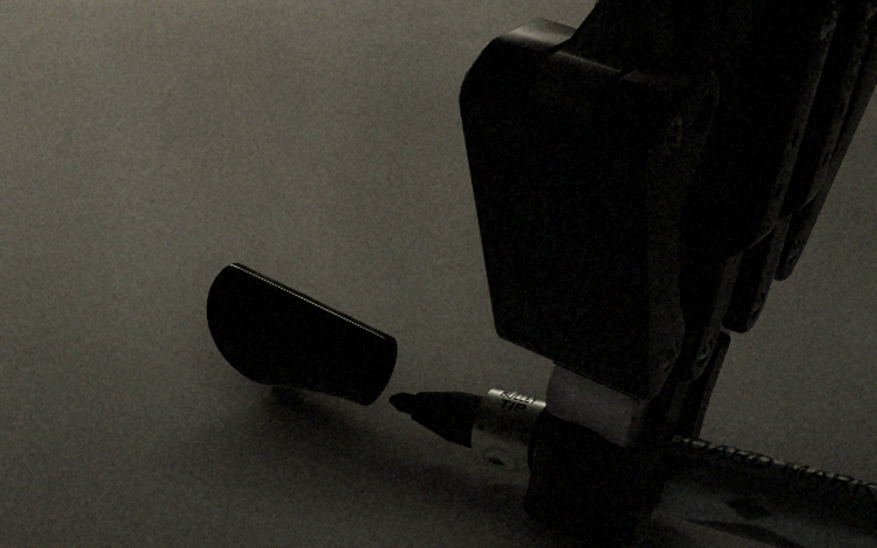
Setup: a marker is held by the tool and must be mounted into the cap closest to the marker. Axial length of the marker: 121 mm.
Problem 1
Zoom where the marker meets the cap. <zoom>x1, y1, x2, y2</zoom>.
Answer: <zoom>310, 270, 530, 490</zoom>
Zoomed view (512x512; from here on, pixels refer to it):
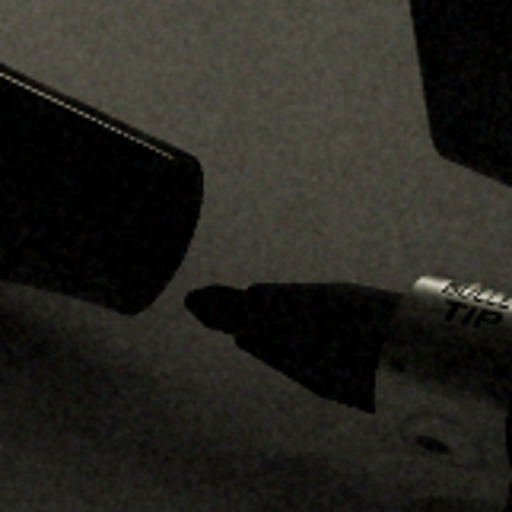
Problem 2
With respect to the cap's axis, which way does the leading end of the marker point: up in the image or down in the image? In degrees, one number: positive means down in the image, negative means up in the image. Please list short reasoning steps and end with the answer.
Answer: Leading end at [186, 298]
30 mm back along its center line: [484, 378]
If it were straight, that would be at [485, 430]
The difference has a component of 47.1 px up in the image
At about 11.86 px/mm, that's 47.1 / 11.86 = 4.0 mm
Its tail end leans asin(4.0 / 30) = 8° that way, so its leading end points down in the image
Answer: 8
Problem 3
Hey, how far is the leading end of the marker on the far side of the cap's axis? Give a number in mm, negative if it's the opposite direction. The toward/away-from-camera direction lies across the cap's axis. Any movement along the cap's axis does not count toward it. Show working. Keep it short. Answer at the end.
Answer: Leading end at [186, 298], cap at [158, 235]
Gap along the axis ≈ 3.9 mm
Pushed straight in, it lands at [149, 282]
Its miss has a component of 10.6 px away from the camera
Scale that way ≈ 4.32 px/mm
Offset = 10.6 / 4.32 = 2.5 mm
Answer: 2.5
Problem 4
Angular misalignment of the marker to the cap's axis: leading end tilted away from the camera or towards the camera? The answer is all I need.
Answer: away
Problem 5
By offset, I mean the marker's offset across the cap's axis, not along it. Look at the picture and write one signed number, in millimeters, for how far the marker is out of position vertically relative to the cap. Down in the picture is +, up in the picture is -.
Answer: +4.2 mm
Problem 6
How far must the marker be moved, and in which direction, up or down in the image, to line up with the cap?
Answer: 4.2 mm up
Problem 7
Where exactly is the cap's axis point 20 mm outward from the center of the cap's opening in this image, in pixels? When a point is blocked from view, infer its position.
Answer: [354, 320]
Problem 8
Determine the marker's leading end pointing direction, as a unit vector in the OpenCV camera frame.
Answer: [-0.85, -0.18, 0.49]
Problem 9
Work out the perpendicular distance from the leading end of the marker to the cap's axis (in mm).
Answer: 4.8
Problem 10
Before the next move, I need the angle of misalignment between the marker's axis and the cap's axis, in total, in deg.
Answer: 12
